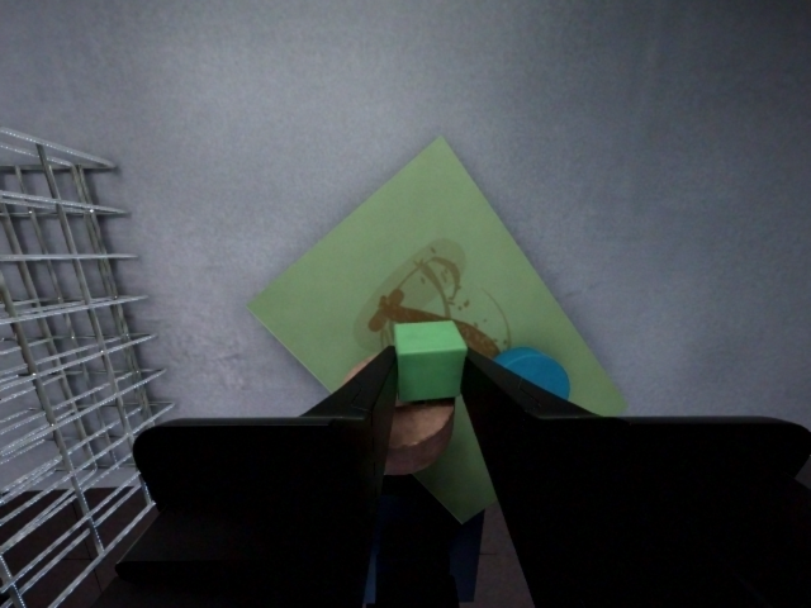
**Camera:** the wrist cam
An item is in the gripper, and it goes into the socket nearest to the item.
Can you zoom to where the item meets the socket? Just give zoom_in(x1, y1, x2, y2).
zoom_in(300, 260, 540, 500)
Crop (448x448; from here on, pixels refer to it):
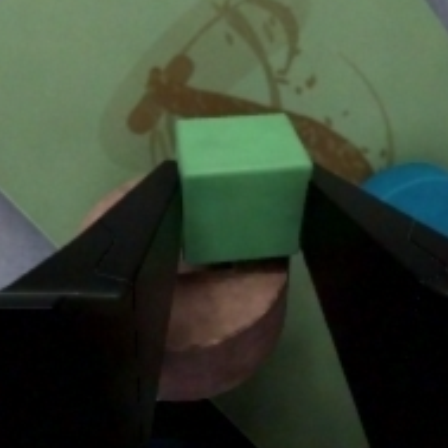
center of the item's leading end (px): [234, 228]
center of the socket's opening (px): [179, 239]
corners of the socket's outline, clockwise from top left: [130, 213], [227, 206], [236, 268], [123, 276]
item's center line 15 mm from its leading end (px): [237, 182]
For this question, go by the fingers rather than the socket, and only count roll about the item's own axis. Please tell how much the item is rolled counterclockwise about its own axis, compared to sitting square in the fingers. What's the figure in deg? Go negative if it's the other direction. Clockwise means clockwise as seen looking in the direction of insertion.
+6
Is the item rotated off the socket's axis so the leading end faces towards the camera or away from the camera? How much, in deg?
1 degree towards
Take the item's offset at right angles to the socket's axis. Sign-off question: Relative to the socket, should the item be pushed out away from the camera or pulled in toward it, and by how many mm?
Out away from the camera, 5 mm
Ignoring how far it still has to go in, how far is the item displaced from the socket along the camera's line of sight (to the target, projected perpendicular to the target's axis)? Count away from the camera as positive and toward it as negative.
-5 mm
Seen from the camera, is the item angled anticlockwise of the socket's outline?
Yes
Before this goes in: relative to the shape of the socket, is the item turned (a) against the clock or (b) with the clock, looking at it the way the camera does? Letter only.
a
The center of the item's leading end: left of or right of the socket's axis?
right
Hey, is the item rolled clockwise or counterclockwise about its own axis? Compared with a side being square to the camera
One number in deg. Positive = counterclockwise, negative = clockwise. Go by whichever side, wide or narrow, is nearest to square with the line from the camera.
+13
